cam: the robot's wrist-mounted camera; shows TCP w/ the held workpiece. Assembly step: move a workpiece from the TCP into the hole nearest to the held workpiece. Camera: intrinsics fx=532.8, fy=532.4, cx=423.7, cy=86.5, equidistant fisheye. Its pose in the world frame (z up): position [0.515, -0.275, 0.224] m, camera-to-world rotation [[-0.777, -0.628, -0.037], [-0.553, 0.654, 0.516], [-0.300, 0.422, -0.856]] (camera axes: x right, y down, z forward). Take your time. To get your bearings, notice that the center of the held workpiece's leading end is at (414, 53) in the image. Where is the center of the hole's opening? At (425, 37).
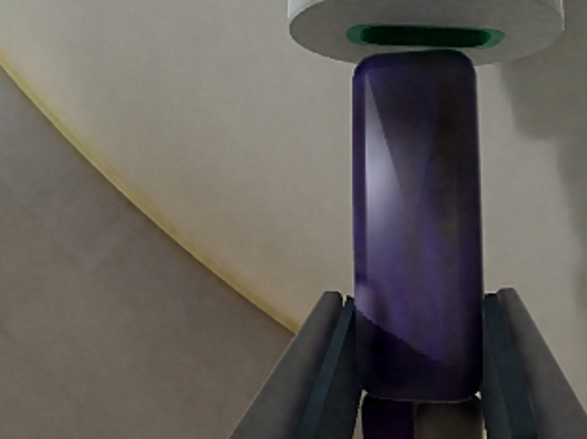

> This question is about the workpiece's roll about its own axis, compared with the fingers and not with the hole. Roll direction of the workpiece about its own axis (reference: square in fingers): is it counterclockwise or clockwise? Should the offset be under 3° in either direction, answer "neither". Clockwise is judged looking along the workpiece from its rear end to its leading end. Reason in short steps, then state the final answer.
Across its leading end, its midline runs from (363, 57) to (466, 49)
Square in the fingers, that would run from (361, 54) to (467, 52)
So it's rolled about 10° counterclockwise
Answer: counterclockwise
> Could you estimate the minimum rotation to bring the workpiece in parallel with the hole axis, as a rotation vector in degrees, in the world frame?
[-1, 0, -1]
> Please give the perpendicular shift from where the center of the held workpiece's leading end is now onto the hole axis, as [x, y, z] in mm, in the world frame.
[-1.2, -3.2, 1.7]
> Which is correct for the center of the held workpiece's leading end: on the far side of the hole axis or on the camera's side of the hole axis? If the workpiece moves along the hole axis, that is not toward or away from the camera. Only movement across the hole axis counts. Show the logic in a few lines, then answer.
Leading end at (414, 53), hole at (425, 37)
Gap along the axis ≈ 2.2 mm
Pushed straight in, it lands at (414, 42)
Its miss has a component of 4.7 px away from the camera
Scale that way ≈ 1.51 px/mm
Offset = 4.7 / 1.51 = 3.1 mm
Answer: far side
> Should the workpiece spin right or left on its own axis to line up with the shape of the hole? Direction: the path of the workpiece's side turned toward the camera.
right
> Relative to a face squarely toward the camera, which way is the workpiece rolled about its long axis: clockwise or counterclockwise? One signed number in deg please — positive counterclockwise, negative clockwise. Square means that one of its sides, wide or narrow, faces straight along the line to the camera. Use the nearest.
11
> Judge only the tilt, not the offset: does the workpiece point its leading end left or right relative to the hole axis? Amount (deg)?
1° left
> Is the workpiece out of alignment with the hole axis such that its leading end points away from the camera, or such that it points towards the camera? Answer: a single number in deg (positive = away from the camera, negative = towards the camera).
1
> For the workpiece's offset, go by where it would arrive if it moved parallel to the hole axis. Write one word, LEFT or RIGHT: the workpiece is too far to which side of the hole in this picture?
LEFT
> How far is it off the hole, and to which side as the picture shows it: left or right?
2.1 mm to the left
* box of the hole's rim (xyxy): [359, 26, 491, 47]
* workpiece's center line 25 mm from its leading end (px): (416, 184)
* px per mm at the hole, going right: 5.3
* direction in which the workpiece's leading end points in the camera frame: [-0.02, -0.98, 0.21]
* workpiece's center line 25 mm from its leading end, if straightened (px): (414, 185)
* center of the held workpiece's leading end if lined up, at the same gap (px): (425, 48)
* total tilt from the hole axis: 1°
